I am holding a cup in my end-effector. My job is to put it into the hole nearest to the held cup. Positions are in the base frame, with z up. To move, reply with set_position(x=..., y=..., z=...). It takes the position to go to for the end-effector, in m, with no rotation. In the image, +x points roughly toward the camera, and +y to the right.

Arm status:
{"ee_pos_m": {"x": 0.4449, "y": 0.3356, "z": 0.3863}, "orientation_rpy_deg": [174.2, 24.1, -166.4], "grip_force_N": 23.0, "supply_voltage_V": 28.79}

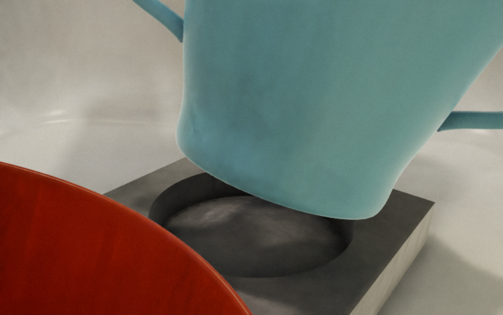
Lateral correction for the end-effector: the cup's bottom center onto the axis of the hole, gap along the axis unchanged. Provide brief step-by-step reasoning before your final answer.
Now at {"x": 0.4449, "y": 0.3356, "z": 0.3863}
Move by {"x": -0.0092, "y": -0.0080, "z": 0.0000}
x: 0.4449 - 0.0092 = 0.4357
y: 0.3356 - 0.0080 = 0.3276
z: 0.3863 + 0.0000 = 0.3863
=> set_position(x=0.4357, y=0.3276, z=0.3863)
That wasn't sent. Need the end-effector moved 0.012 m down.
set_position(x=0.4449, y=0.3356, z=0.3743)
